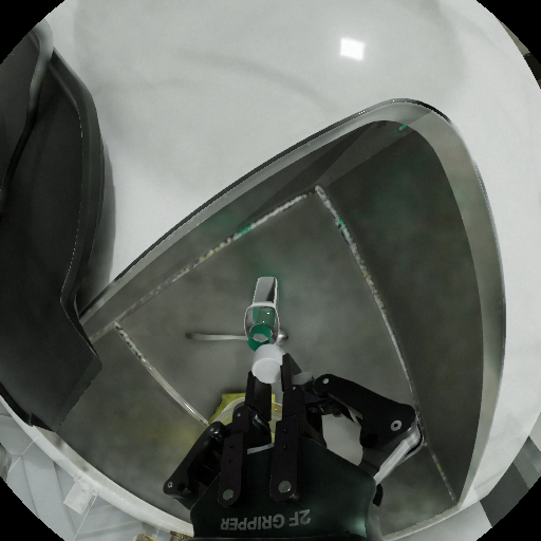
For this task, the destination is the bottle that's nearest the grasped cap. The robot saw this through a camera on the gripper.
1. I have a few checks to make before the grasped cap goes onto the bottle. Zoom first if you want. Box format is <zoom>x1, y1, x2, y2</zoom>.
<zoom>240, 280, 350, 390</zoom>
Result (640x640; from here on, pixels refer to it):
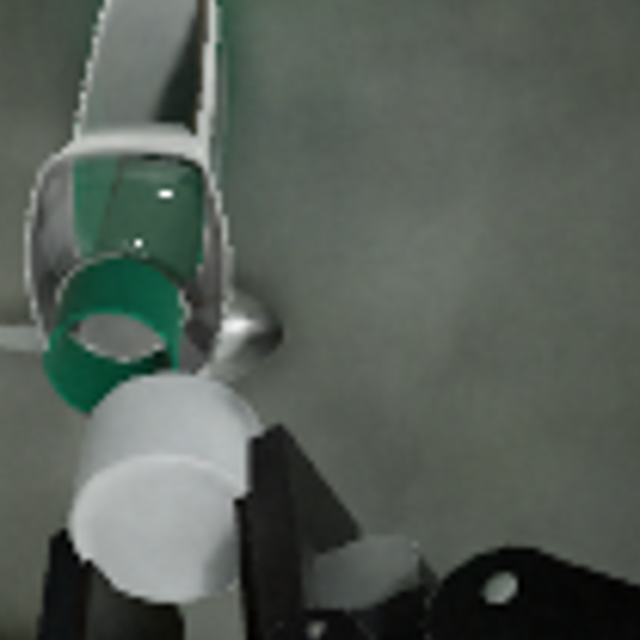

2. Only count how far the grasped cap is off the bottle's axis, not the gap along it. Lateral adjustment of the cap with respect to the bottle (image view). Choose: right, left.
Left

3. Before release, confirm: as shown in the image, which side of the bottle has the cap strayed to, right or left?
Right

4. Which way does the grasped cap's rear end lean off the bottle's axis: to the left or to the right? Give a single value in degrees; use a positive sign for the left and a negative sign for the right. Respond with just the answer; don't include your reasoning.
0

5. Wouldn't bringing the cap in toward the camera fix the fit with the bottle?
No

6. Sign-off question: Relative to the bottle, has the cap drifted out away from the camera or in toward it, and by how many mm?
In toward the camera, 8 mm
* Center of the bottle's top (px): (111, 366)
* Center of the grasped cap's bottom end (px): (174, 446)
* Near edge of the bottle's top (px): (118, 309)
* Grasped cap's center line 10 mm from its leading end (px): (170, 493)
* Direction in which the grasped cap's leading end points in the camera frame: [0.05, -0.25, 0.97]
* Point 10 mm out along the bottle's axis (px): (104, 403)
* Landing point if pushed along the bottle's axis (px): (185, 331)
